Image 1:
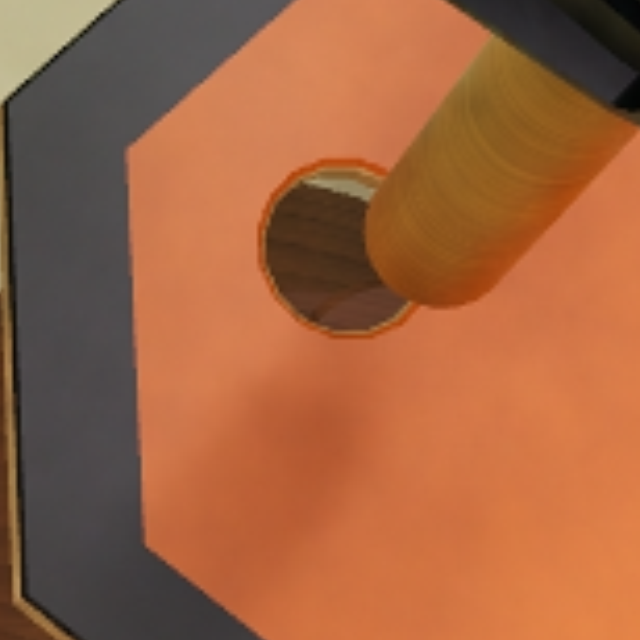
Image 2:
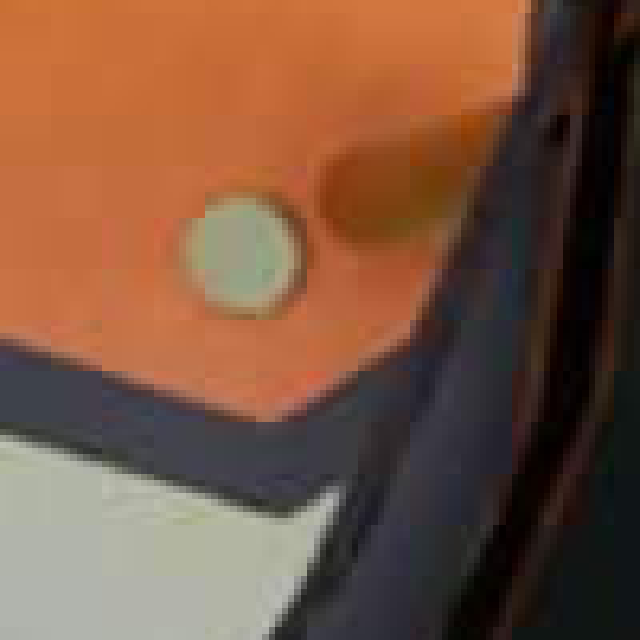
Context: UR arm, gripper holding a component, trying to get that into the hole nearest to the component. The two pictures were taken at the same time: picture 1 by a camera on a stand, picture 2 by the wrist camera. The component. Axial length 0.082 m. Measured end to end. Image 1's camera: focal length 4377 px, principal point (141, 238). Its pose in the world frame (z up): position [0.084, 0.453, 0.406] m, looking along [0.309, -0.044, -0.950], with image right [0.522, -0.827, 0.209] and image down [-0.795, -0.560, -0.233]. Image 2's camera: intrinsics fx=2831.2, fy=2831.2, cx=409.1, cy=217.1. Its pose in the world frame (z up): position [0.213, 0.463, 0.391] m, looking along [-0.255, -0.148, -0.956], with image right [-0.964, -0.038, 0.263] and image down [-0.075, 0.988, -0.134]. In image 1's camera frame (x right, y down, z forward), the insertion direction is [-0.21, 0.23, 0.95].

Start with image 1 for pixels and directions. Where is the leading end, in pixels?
(433, 240)
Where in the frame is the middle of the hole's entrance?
(347, 247)
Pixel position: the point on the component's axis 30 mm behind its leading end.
(559, 88)
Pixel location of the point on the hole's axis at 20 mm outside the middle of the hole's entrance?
(443, 160)
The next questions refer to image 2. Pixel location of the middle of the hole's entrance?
(246, 252)
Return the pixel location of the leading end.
(363, 199)
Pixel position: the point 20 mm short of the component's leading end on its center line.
(449, 178)
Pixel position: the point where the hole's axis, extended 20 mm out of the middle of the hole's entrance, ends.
(303, 219)
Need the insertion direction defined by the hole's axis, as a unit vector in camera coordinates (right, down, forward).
[-0.26, 0.13, 0.96]
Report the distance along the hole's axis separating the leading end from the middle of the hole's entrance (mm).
20.8 mm
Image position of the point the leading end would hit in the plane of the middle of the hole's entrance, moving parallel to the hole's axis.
(299, 235)
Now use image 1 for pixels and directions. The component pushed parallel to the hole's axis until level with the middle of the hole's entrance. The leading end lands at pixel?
(334, 325)
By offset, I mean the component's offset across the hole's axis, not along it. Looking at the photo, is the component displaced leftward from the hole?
Yes
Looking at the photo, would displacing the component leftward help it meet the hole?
No
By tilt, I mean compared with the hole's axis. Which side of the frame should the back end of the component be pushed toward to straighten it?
Right
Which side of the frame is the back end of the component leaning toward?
Left
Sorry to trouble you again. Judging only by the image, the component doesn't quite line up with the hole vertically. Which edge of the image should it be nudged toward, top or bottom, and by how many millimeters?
Top, 4.6 mm
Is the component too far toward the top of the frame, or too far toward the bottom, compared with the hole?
Too far toward the bottom
